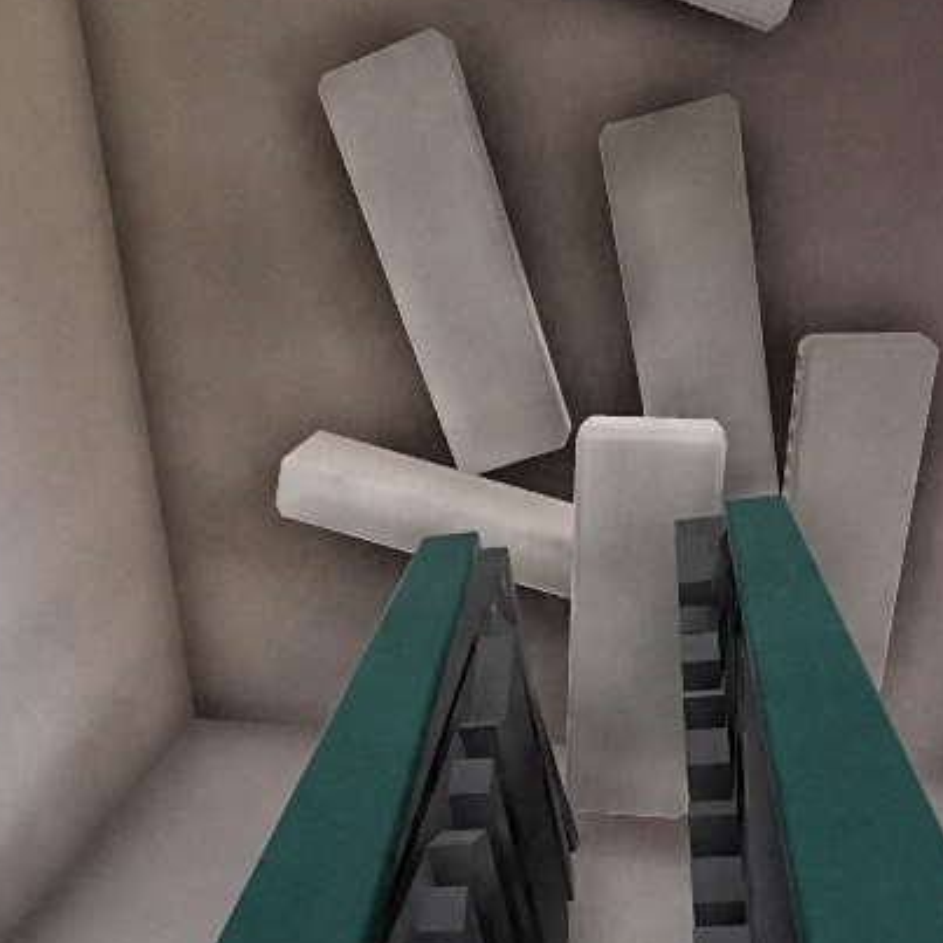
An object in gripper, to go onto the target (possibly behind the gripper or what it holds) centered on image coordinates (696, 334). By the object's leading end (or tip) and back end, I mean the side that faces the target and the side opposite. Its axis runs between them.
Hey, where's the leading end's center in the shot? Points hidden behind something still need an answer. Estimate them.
(638, 617)

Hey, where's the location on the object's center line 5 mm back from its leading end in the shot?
(637, 643)

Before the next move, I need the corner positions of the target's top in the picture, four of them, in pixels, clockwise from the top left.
(594, 127), (738, 88), (783, 511), (663, 534)

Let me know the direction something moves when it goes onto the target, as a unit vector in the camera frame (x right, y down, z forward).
[0.10, -0.48, 0.87]

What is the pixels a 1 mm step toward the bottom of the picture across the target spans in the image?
13.0

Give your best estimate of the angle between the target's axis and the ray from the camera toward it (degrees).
8.5

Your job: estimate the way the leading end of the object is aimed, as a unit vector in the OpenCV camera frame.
[0.12, -0.48, 0.87]

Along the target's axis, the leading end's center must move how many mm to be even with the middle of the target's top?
Can't tell exactly from nearly end-on: roughly 4 to 15 mm. A side view would settle it.

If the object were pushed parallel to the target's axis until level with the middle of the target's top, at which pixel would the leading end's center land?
(638, 566)

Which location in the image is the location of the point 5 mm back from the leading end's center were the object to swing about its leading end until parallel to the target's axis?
(638, 643)

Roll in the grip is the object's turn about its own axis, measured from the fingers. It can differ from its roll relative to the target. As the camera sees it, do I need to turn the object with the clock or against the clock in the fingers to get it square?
against

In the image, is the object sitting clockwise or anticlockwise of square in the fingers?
clockwise

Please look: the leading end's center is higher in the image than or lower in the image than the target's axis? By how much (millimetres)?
20.1 mm lower

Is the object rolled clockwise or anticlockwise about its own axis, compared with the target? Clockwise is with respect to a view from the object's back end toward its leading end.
clockwise

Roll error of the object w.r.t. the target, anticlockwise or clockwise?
clockwise
